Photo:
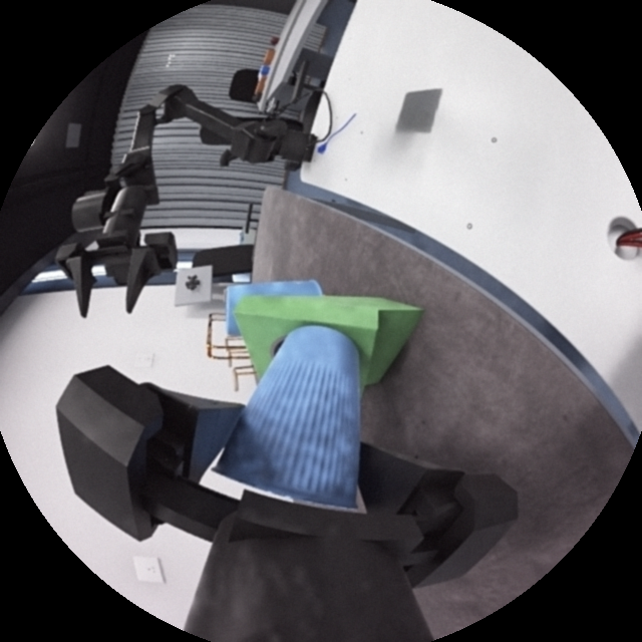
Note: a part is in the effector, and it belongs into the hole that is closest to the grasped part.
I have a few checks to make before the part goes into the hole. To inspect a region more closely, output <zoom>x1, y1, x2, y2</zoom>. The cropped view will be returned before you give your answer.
<zoom>190, 240, 510, 560</zoom>
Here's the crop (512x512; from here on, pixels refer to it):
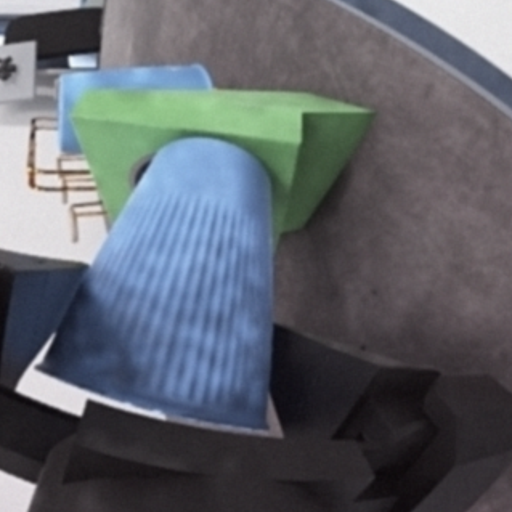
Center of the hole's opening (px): (191, 196)
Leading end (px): (210, 178)
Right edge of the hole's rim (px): (249, 211)
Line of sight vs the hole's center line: 56.1°
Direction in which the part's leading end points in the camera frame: [0.20, -0.69, 0.70]
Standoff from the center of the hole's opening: 2.2 mm
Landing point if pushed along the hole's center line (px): (211, 174)
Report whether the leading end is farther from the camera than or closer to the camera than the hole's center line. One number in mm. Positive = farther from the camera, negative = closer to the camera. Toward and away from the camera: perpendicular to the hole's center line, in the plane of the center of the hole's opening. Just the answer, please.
-22.4
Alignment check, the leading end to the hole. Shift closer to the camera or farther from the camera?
Farther
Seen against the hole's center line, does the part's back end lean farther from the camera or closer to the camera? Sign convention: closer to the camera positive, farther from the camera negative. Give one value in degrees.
-0.1
